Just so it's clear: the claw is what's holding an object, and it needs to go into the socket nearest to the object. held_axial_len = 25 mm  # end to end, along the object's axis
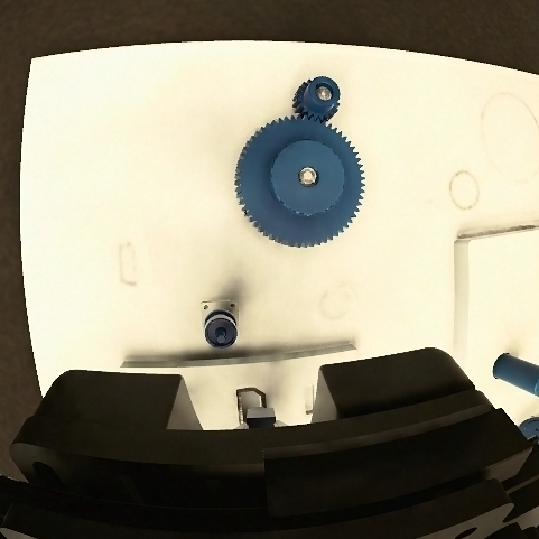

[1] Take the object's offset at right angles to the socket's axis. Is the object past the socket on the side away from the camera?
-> Yes

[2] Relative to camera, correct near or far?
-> Near

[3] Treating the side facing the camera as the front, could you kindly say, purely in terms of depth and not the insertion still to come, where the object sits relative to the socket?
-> Behind it

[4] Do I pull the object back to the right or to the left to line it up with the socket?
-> left

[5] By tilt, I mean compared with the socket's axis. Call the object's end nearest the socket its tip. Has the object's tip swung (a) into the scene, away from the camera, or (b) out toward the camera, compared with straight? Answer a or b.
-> a

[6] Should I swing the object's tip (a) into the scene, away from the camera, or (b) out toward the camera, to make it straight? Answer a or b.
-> b

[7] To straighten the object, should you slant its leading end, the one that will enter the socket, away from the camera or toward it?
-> toward
